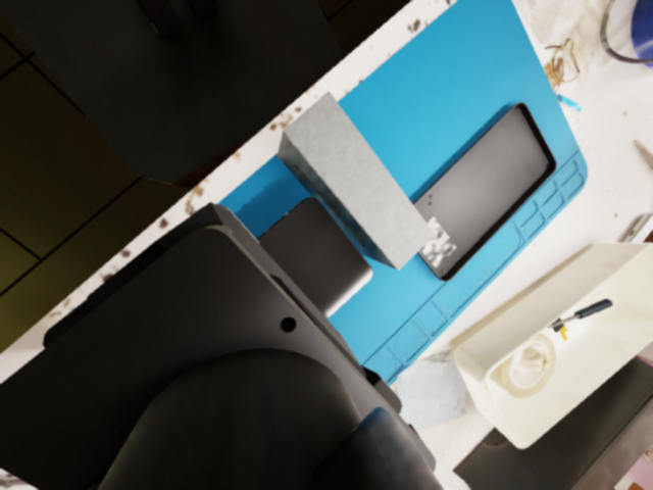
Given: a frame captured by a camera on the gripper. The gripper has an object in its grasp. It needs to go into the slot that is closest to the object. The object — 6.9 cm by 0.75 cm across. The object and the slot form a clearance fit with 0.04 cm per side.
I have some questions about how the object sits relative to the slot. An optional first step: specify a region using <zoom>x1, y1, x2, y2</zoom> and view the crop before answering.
<zoom>260, 130, 500, 370</zoom>
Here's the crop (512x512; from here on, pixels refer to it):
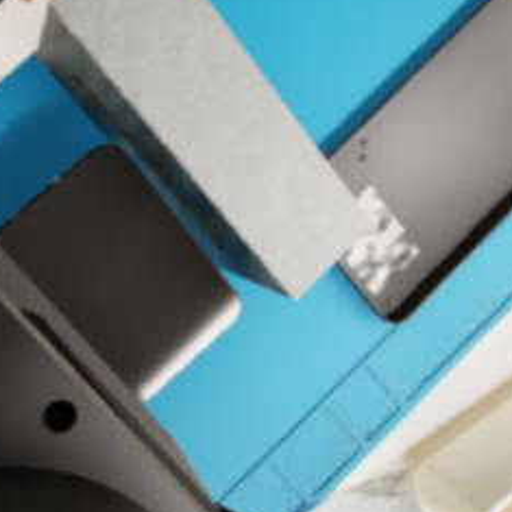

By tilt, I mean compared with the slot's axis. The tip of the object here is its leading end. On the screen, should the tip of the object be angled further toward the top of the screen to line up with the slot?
Yes

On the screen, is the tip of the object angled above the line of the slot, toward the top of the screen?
No

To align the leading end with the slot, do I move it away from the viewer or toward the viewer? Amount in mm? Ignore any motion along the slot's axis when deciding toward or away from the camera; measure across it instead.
Hard to tell from this view: probably between 10 mm toward and 4 mm away. A closer look or another angle would help.

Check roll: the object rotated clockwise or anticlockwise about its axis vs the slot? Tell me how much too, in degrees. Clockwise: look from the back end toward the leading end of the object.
0°

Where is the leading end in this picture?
[181, 224]

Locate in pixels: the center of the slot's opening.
[152, 167]

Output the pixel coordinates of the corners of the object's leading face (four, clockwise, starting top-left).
[113, 143], [118, 141], [245, 302], [235, 296]

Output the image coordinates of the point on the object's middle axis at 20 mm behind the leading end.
[132, 267]

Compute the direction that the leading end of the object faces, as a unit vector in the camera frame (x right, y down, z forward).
[0.75, -0.65, 0.09]

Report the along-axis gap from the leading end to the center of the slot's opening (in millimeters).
5 mm

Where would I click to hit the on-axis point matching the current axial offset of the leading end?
[140, 179]

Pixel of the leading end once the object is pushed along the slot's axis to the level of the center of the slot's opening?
[193, 213]

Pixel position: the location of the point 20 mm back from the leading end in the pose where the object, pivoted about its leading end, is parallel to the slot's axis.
[133, 269]
